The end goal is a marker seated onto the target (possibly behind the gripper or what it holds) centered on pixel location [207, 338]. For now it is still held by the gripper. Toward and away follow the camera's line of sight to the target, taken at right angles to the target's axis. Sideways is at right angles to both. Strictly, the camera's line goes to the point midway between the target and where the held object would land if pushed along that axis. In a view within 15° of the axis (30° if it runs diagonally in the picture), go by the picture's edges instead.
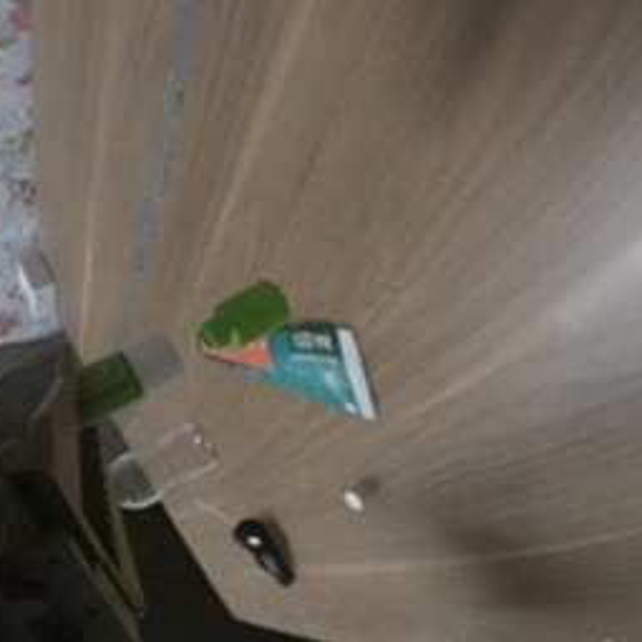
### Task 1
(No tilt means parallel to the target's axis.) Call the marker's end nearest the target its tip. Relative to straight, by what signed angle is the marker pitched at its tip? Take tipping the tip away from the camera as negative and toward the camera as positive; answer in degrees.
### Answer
+6°
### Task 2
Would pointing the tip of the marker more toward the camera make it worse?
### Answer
Yes
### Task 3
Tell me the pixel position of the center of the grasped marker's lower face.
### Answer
(172,354)
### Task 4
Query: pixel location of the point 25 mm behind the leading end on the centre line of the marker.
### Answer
(100,389)
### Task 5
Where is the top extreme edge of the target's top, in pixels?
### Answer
(199,324)
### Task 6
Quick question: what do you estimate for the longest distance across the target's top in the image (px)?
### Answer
33 px
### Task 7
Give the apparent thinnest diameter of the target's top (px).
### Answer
12 px
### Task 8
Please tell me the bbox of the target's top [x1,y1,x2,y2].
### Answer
[197, 324, 216, 353]
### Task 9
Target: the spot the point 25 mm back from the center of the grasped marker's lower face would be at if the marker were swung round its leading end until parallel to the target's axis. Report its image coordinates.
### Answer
(101,389)
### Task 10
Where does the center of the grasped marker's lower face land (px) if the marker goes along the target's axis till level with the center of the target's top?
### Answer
(206,336)
